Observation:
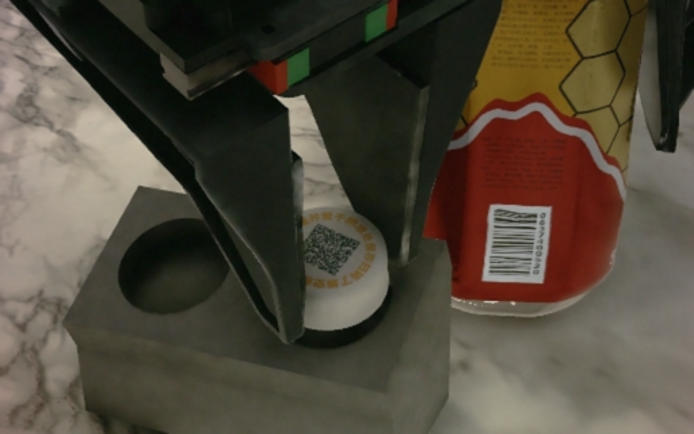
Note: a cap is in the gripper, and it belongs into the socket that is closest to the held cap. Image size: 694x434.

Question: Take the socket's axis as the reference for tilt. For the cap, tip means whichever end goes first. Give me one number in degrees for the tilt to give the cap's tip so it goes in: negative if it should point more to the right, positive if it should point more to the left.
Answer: -11°
